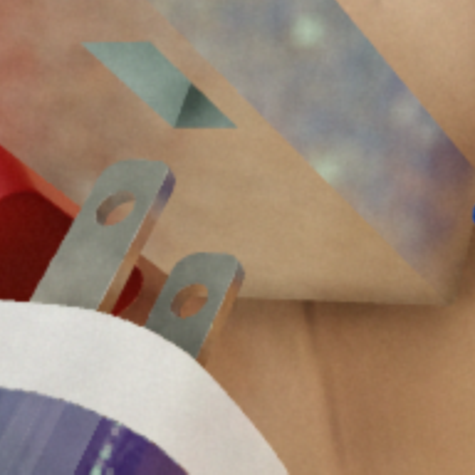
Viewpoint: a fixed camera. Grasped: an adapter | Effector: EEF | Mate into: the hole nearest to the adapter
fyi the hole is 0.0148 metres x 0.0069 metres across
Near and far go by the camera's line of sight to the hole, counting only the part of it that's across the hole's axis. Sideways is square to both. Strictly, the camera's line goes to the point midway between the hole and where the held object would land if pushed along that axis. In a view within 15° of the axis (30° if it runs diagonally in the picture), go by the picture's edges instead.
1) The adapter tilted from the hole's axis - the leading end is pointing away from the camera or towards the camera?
Away
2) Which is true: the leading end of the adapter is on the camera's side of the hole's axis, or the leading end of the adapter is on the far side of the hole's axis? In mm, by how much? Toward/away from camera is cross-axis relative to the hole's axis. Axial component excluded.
2.5 mm to the camera's side
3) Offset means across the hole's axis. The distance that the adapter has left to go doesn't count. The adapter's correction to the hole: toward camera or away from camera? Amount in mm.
Away from camera, 2.5 mm.
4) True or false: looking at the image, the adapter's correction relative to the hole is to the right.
False
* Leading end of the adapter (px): (182, 211)
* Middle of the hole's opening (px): (161, 86)
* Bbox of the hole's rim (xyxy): [80, 41, 238, 128]
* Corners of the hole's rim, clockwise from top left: (80, 42), (149, 41), (238, 128), (173, 128)
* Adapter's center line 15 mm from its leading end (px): (98, 379)
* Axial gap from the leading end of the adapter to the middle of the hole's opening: 10.9 mm
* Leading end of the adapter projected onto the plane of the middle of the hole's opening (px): (224, 93)
